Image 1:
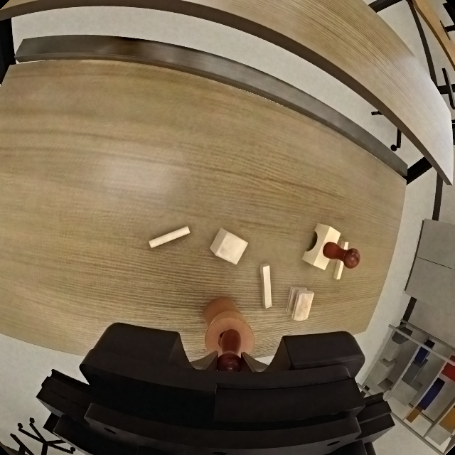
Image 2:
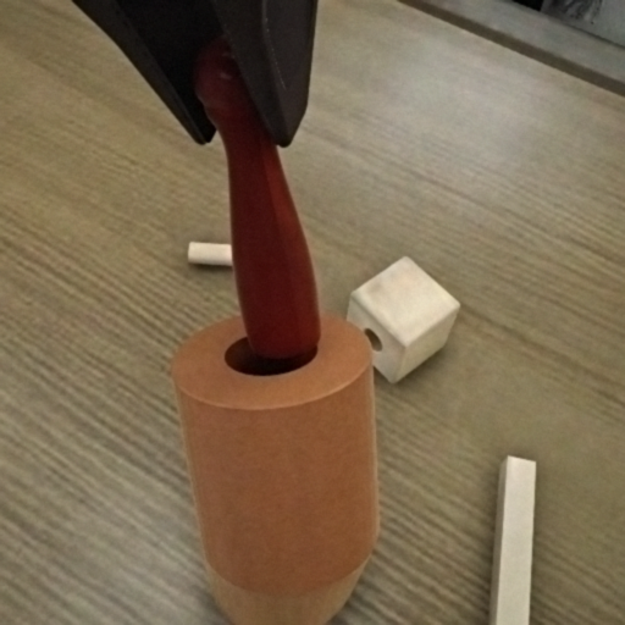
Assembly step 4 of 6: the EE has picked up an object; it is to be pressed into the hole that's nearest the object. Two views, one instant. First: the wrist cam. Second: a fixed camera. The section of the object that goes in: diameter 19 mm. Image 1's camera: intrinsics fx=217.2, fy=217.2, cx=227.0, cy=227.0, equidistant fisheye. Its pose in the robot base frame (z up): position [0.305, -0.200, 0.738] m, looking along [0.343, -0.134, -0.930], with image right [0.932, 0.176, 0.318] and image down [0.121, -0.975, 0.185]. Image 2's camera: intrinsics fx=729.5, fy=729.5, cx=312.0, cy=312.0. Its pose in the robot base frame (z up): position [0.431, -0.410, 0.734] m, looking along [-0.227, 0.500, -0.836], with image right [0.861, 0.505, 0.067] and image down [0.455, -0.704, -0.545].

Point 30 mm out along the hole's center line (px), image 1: (229, 349)
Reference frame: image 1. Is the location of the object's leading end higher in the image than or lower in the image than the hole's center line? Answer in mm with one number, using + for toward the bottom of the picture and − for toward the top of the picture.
-4.3
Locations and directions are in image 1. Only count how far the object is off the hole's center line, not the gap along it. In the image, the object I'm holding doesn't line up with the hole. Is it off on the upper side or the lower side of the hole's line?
upper
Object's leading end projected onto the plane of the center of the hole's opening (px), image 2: (286, 344)
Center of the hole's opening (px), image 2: (271, 351)
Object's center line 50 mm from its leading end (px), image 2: (250, 141)
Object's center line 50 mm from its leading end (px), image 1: (230, 357)
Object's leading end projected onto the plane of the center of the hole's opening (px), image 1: (231, 336)
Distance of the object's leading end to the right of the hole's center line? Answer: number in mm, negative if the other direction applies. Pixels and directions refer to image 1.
2.0
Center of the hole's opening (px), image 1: (229, 341)
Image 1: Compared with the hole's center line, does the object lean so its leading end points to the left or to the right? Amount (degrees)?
Right, 1°
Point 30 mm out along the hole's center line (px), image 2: (258, 234)
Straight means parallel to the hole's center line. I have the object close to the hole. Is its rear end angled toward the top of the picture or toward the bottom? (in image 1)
Bottom
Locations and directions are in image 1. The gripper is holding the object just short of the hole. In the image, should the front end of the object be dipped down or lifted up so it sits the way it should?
down
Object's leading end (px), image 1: (231, 337)
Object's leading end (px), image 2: (285, 340)
